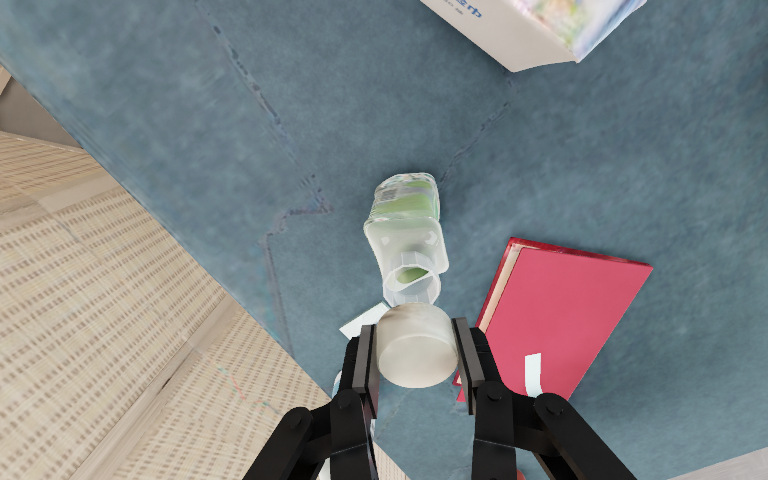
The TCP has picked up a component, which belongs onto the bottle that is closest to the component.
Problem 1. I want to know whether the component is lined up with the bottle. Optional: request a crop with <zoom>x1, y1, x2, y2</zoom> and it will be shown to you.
<zoom>310, 210, 490, 390</zoom>
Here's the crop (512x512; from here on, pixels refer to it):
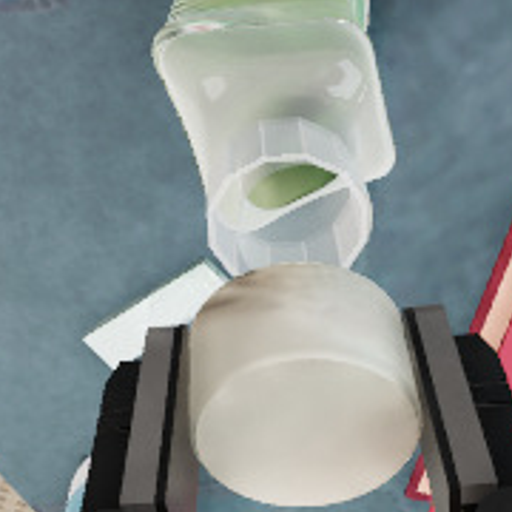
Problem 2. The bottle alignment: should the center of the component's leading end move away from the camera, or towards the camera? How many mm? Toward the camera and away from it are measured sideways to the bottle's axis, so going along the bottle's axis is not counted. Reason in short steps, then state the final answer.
Leading end at (295, 343), bottle at (288, 225)
Gap along the axis ≈ 24.2 mm
Pushed straight on, it lands at (287, 264)
Its miss has a component of 39.4 px away from the camera
Scale that way ≈ 4.16 px/mm
Offset = 39.4 / 4.16 = 9.5 mm
Answer: towards, 9.5 mm
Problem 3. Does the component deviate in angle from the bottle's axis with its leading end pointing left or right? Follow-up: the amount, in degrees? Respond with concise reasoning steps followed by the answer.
Leading end at (295, 343)
20 mm back along its center line: (306, 437)
If it were straight, that would be at (305, 427)
The difference has a component of 0.1 px right
At about 6.26 px/mm, that's 0.1 / 6.26 = 0.0 mm
Its tail end leans asin(0.0 / 20) = 0° that way
Answer: 0 deg
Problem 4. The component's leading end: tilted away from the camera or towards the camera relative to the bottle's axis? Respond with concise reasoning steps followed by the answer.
If it were straight, the component would be seen about 40° from end-on
It's seen about 47° from end-on
Its tail end leans 47 - 40 = 7° away from the camera, so its leading end points towards the camera
Answer: towards
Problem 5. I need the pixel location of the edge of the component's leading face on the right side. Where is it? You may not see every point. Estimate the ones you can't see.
(403, 333)
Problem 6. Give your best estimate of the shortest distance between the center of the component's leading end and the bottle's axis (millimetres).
9.5 mm
